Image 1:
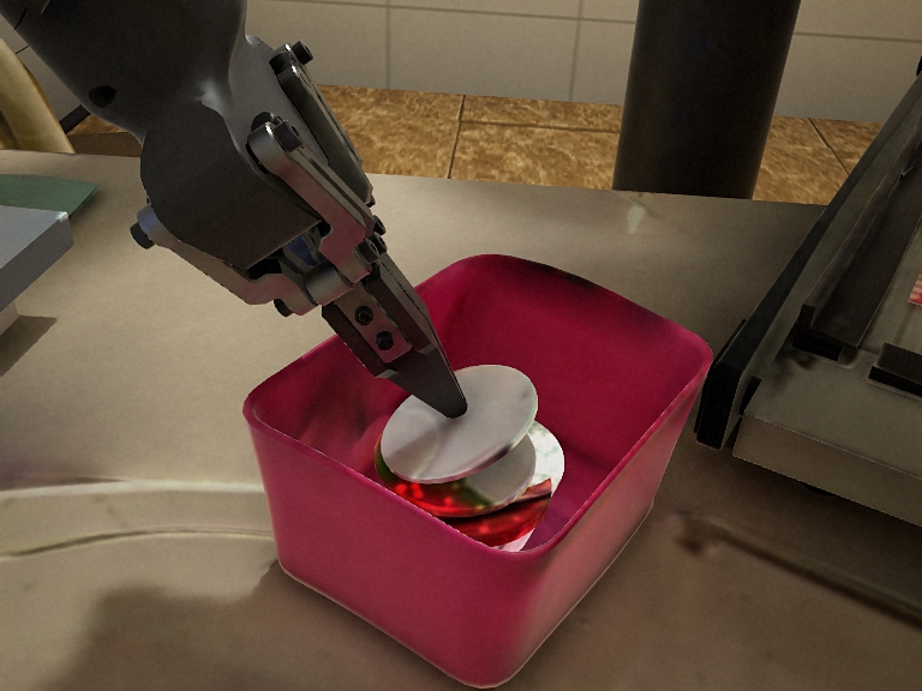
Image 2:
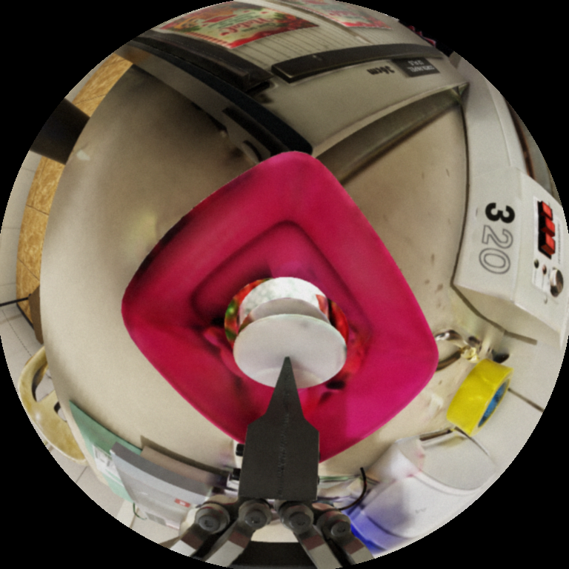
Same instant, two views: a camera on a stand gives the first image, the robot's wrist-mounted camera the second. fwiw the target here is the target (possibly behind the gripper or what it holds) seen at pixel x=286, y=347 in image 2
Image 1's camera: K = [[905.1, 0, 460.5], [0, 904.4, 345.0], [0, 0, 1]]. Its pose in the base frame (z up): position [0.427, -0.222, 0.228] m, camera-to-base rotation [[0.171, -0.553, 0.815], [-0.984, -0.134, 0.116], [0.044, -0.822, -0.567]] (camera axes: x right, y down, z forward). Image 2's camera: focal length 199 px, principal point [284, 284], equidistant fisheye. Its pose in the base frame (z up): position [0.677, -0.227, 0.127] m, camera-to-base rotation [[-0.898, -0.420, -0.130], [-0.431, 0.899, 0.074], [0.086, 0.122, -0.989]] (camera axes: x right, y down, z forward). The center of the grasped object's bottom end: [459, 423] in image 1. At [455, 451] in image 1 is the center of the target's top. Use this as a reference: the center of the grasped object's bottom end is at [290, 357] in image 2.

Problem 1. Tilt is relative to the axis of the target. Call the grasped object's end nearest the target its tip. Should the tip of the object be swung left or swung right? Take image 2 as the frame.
It should be swung left.
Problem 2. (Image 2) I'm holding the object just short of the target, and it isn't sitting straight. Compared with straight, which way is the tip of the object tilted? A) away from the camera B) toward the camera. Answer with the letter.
B
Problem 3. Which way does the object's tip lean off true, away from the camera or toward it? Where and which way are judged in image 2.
Toward
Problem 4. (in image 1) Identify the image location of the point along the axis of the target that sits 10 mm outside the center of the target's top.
[456, 428]
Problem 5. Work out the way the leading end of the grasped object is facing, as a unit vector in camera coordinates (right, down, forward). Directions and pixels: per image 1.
[0.36, 0.77, 0.52]
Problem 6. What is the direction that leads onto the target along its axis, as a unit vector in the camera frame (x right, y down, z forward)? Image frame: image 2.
[-0.09, -0.12, 0.99]
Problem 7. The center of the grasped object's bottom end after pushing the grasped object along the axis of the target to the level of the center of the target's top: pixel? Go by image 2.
[287, 346]
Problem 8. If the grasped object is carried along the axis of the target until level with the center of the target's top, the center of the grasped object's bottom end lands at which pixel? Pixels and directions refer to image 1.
[457, 452]
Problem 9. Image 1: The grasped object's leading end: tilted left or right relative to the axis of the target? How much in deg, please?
Right, 24°
